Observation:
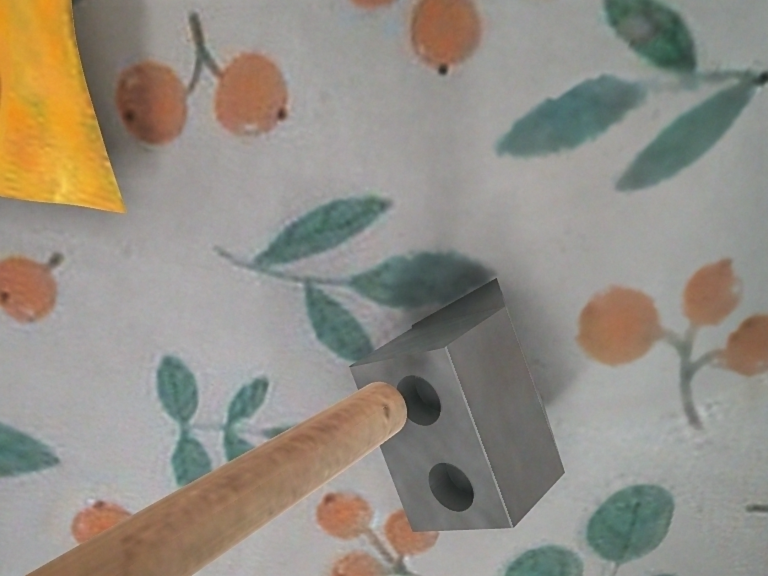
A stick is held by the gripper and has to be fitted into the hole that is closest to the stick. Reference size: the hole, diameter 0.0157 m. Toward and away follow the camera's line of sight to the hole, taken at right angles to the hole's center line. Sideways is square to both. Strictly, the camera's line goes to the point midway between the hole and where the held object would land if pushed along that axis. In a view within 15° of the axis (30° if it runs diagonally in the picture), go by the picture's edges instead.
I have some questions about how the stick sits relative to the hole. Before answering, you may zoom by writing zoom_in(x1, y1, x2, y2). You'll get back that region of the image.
zoom_in(230, 310, 480, 560)
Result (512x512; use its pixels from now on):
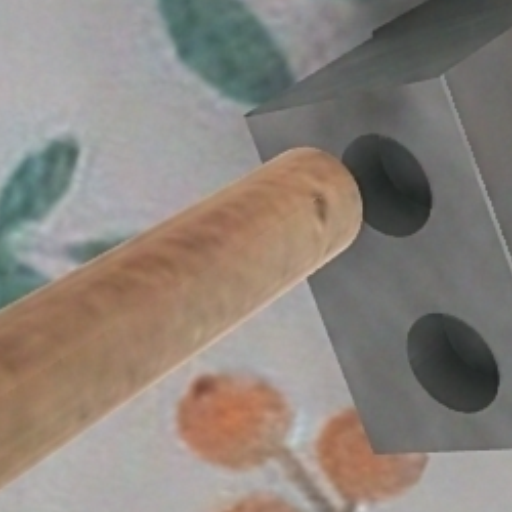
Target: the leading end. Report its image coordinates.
x=314, y=200
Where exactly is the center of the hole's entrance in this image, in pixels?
x=385, y=185
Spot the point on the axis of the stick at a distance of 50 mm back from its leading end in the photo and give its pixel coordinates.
x=110, y=332
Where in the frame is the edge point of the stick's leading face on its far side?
x=275, y=227
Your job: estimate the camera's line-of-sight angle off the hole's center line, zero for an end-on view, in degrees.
43°
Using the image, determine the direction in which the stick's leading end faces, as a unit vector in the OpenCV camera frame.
[0.44, -0.17, 0.88]
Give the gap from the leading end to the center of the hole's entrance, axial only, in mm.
17.8 mm
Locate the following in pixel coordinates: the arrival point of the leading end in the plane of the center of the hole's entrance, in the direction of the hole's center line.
x=388, y=148
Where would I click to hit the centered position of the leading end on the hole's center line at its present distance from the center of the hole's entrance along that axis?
x=312, y=238
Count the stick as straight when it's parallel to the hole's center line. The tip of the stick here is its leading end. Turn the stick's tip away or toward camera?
toward
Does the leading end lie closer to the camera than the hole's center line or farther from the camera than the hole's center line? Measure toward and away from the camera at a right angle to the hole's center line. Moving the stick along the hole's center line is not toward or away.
Closer
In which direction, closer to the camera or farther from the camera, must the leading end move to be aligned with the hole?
Farther
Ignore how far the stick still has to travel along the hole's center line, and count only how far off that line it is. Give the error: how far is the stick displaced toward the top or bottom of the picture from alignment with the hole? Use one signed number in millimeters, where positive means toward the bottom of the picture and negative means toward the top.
-4.0 mm
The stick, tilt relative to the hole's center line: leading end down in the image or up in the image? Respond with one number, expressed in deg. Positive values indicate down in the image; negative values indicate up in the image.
1
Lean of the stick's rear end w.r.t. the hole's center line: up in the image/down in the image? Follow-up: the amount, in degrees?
Up, 1°
